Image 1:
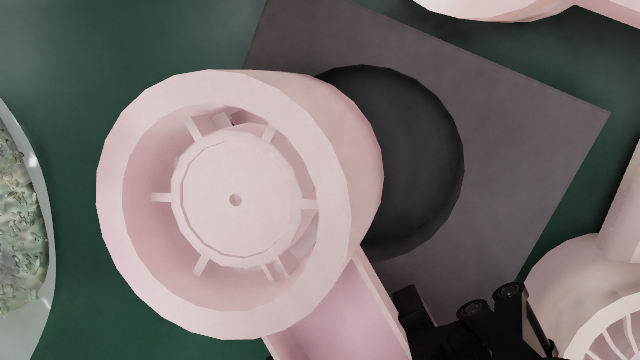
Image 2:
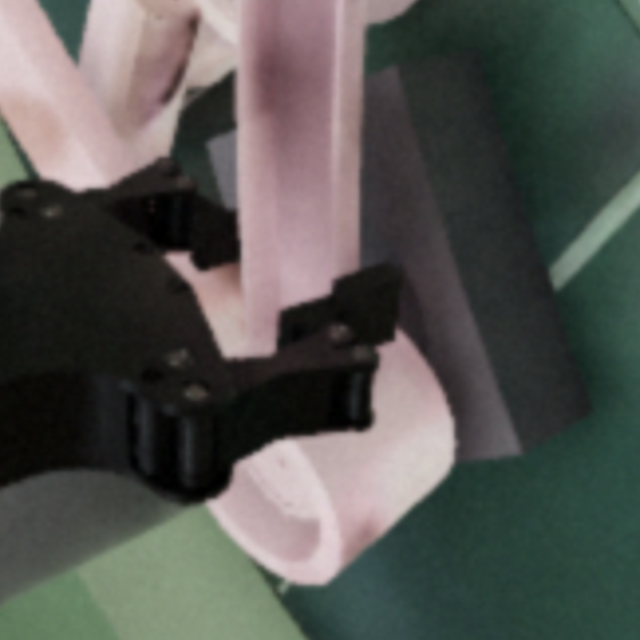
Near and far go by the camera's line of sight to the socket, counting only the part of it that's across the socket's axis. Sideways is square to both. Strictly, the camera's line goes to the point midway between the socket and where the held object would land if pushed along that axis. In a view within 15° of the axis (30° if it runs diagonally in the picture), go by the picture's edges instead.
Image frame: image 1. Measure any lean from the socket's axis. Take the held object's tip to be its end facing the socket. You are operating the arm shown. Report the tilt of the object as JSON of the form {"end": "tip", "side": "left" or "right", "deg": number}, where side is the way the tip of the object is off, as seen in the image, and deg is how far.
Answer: {"end": "tip", "side": "right", "deg": 9}

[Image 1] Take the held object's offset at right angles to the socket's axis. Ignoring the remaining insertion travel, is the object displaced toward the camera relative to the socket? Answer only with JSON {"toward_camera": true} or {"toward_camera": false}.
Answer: {"toward_camera": false}

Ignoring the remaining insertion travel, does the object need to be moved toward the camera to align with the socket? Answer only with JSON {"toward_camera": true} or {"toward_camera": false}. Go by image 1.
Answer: {"toward_camera": true}

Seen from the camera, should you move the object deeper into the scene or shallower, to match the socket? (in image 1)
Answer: Shallower

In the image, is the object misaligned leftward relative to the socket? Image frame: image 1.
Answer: Yes

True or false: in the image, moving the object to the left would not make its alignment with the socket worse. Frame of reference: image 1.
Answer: False
